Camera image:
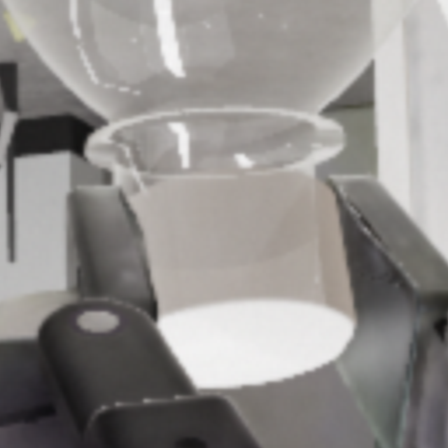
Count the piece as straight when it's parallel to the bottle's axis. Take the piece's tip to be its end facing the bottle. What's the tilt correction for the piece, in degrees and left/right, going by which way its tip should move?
5.3° right

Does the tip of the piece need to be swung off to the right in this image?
Yes.

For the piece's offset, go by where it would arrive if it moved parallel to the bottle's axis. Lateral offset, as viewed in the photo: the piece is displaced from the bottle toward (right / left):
Right

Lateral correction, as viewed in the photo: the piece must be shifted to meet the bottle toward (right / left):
Left

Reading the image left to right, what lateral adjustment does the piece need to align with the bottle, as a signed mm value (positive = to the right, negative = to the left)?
-0.9 mm

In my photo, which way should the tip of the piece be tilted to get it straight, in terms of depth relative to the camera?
Toward the camera

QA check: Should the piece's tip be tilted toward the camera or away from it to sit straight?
The tip should be tilted 16.4° toward the camera.
